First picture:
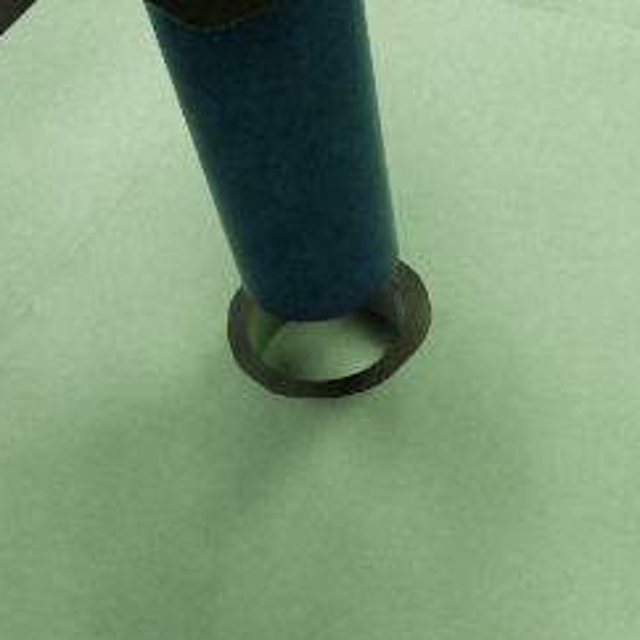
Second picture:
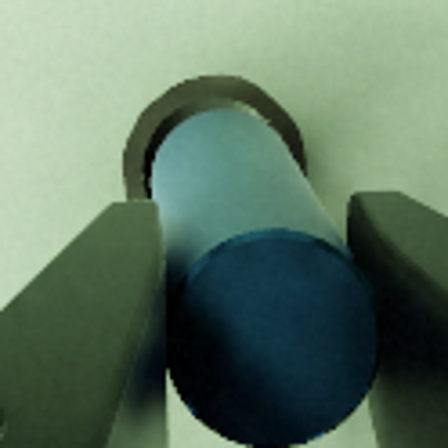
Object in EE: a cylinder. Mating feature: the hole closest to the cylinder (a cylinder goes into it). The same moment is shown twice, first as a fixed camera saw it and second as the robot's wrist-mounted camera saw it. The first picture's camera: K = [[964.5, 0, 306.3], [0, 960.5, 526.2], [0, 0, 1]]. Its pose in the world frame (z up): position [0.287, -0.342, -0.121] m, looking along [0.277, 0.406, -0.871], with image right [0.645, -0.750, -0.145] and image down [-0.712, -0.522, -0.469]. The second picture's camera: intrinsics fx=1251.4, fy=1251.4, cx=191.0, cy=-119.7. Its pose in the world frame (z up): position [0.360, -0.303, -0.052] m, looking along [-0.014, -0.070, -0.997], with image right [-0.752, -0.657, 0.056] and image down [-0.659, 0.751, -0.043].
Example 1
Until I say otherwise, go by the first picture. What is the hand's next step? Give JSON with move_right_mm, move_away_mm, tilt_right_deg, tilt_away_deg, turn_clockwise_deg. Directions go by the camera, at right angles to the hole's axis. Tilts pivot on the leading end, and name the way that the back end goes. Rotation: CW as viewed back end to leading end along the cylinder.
{"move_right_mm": -0.5, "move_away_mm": 0.4, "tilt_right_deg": 2, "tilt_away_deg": -1, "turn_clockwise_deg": 0}
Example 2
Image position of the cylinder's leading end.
x=319, y=263
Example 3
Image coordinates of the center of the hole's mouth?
x=325, y=316
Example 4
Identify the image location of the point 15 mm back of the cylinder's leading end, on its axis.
x=290, y=141
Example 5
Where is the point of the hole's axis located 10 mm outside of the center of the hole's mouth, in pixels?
x=312, y=249
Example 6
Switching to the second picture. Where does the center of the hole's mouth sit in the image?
x=214, y=171
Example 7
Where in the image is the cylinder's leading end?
x=222, y=180
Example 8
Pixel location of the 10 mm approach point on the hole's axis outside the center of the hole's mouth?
x=221, y=188
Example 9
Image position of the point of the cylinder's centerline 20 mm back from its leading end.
x=238, y=228
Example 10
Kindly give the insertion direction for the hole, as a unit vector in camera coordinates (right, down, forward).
[-0.06, 0.04, 1.00]
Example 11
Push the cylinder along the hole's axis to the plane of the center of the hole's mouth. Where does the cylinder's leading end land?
x=217, y=166
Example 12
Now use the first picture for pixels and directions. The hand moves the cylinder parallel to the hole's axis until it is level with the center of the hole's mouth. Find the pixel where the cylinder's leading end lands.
x=330, y=317
